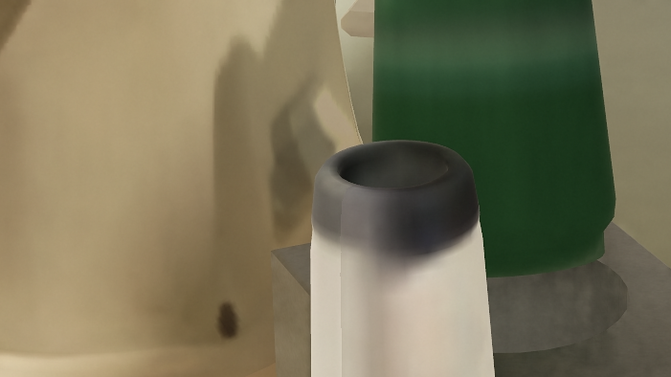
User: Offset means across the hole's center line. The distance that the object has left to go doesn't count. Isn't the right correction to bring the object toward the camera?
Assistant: Yes
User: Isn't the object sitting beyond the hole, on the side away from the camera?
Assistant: Yes
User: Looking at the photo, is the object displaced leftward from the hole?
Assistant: Yes
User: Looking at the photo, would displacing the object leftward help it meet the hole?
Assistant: No
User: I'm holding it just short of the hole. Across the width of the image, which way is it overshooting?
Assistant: To the left.
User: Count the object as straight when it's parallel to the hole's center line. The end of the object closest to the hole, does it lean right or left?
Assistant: It leans right.
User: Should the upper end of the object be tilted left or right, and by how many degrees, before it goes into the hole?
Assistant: Right, 3 degrees
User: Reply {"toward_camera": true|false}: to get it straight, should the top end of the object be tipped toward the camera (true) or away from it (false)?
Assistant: {"toward_camera": true}
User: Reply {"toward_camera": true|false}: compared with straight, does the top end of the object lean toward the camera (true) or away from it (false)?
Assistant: {"toward_camera": false}
